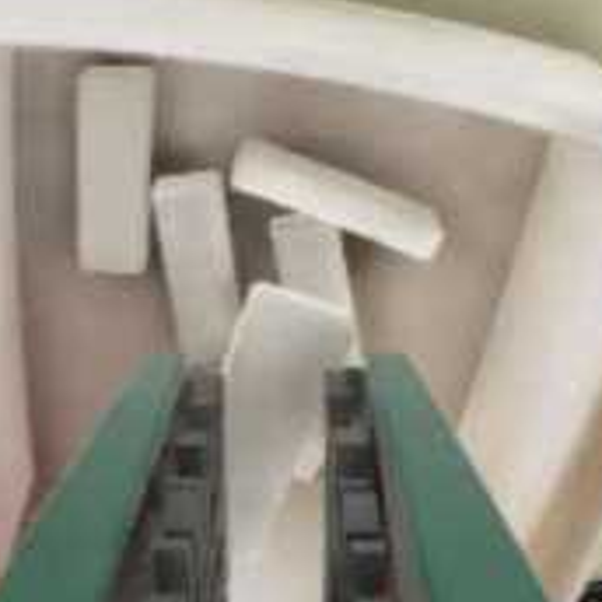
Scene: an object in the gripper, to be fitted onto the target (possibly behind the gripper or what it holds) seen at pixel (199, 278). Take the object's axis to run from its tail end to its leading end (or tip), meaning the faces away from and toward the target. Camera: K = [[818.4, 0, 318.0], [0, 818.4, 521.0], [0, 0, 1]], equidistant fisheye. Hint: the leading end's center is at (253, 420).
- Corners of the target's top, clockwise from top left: (148, 188), (218, 179), (245, 360), (183, 366)
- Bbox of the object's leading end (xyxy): [169, 276, 354, 537]
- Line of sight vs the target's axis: 26°
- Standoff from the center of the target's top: 46.3 mm
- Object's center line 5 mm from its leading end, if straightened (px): (252, 449)
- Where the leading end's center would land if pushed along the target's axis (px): (260, 247)
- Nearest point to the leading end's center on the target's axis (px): (168, 459)
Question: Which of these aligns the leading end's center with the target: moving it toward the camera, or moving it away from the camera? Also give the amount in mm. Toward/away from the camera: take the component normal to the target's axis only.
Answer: Away, 6.4 mm
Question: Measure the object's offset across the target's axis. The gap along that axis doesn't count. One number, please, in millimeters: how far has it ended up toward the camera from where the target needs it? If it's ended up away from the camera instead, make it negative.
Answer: +6.4 mm
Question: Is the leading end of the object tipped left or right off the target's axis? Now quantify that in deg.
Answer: 0°
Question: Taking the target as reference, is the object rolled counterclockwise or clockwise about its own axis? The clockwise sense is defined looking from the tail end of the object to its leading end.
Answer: Clockwise
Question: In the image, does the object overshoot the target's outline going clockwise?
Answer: Yes.
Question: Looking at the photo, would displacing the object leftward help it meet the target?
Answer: Yes
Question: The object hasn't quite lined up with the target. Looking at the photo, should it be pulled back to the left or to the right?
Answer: It should be pulled back to the left.
